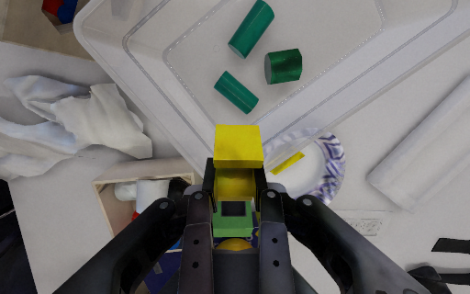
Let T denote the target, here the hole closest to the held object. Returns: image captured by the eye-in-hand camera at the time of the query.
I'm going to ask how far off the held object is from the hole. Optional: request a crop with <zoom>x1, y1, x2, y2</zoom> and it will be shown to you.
<zoom>110, 80, 320, 290</zoom>
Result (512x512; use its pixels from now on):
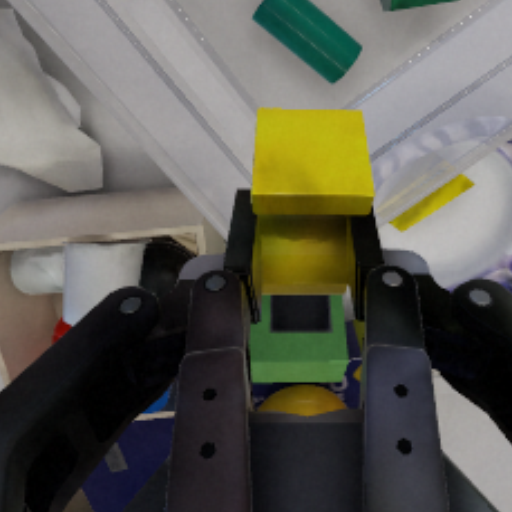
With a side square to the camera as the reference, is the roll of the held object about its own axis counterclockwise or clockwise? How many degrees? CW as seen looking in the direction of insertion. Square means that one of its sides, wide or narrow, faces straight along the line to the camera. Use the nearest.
counterclockwise, 6 deg
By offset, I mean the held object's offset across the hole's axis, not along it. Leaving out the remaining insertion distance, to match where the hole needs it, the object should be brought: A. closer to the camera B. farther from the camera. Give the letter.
B
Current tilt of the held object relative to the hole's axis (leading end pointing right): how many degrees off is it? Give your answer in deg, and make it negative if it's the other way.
0
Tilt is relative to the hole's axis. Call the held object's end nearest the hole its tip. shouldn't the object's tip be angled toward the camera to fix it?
yes
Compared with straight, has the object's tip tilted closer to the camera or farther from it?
Farther from the camera.
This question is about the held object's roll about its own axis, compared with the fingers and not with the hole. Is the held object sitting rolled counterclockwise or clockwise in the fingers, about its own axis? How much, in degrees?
0 deg
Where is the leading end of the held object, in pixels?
[301, 255]
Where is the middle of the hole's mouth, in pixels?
[300, 302]
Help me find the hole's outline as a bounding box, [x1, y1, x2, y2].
[272, 277, 329, 330]
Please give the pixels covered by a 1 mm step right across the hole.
1.8
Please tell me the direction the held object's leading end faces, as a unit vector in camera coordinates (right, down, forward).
[-0.05, 0.63, 0.77]
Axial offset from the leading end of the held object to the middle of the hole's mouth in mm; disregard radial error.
Hard to tell from this far: about 67 to 93 mm. A closer look would settle it.
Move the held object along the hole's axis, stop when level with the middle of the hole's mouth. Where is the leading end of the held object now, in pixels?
[292, 348]
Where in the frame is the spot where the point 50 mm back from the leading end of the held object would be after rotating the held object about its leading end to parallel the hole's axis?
[311, 159]
